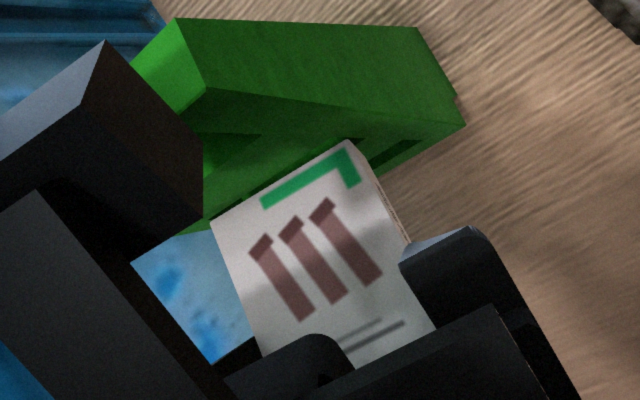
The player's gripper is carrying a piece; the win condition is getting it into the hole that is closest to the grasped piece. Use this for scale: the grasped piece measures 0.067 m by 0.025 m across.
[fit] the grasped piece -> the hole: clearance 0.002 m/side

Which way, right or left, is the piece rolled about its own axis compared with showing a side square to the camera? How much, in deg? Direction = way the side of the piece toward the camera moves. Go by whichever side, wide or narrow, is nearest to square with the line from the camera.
15° left

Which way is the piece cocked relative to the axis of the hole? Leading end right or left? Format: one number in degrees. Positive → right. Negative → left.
0

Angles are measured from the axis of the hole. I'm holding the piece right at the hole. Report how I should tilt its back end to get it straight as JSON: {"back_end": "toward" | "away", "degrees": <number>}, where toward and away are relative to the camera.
{"back_end": "away", "degrees": 10}

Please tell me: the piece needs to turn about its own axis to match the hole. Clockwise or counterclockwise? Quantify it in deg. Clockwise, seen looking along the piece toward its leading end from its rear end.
17° counterclockwise

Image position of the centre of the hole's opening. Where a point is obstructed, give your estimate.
(284, 180)

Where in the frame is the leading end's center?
(287, 187)

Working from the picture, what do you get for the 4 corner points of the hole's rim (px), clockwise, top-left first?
(206, 220), (332, 136), (366, 138), (248, 213)

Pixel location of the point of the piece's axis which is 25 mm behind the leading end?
(312, 239)

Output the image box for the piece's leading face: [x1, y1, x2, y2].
[208, 137, 364, 230]

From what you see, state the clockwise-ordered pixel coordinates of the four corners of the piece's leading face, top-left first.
(208, 222), (347, 137), (364, 155), (237, 230)

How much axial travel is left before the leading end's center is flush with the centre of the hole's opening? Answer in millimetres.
4 mm

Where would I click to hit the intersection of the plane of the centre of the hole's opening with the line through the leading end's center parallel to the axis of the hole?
(284, 180)
